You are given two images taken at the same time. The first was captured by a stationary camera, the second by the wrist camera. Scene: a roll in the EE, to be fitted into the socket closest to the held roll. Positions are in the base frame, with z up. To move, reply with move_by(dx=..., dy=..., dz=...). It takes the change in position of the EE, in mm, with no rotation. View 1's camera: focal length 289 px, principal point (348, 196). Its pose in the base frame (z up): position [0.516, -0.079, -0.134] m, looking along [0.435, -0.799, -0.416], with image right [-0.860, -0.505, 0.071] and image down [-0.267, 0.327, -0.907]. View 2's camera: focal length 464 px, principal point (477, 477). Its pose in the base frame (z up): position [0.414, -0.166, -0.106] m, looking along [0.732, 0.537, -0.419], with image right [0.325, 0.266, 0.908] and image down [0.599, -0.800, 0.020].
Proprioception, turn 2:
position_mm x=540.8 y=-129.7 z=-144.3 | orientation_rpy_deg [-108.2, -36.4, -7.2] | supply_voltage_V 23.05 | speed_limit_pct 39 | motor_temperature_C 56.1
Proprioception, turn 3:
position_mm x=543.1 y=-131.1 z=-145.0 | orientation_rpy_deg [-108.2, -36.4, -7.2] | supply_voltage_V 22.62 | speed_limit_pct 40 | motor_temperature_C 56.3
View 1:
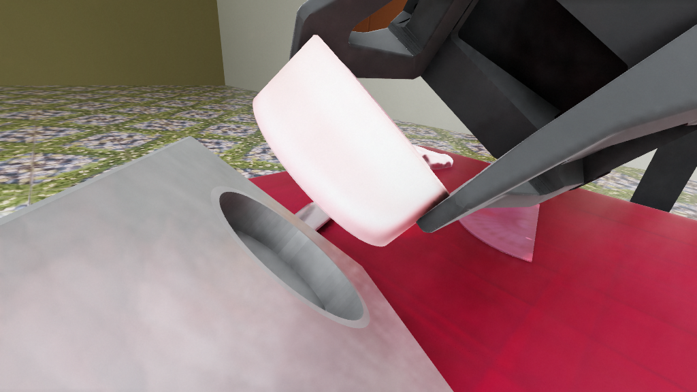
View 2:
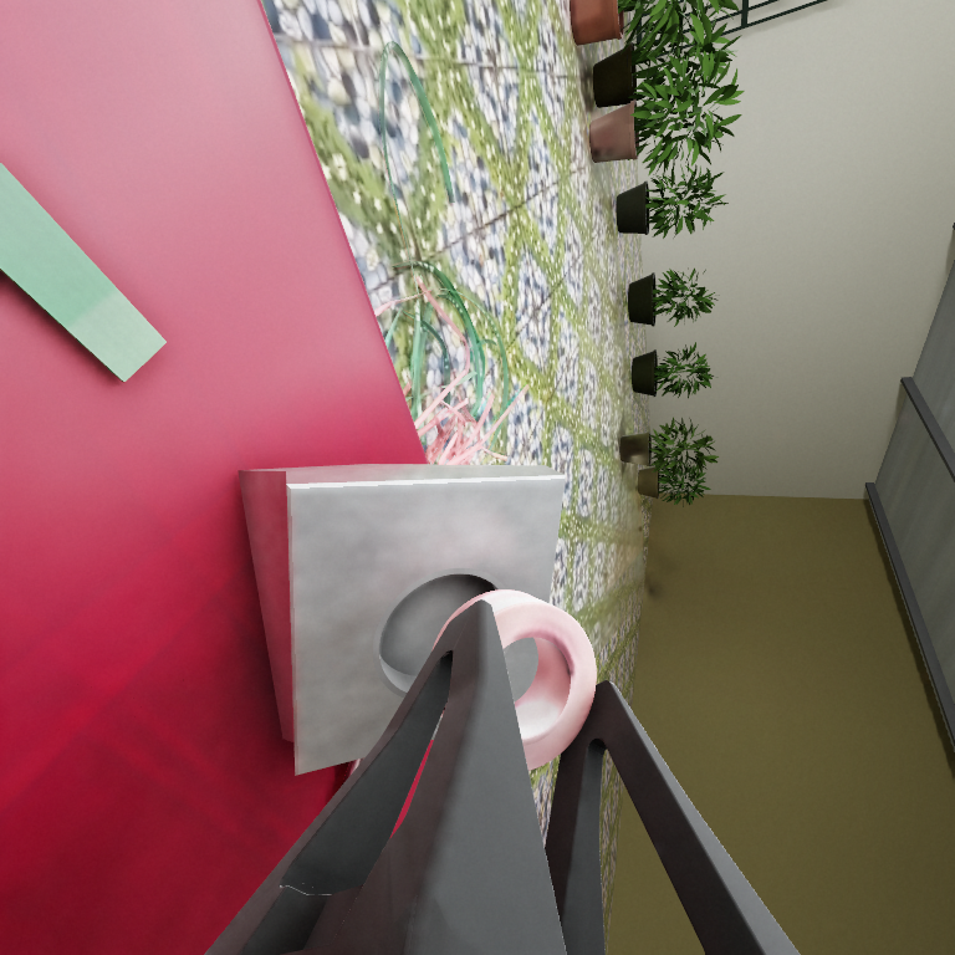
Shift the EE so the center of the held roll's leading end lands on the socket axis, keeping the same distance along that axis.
move_by(dx=-3.2, dy=-6.0, dz=-6.5)

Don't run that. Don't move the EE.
move_by(dx=0.0, dy=0.0, dz=0.0)

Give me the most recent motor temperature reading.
56.3 C

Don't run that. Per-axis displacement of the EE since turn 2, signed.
x=2.3 y=-1.4 z=-0.7
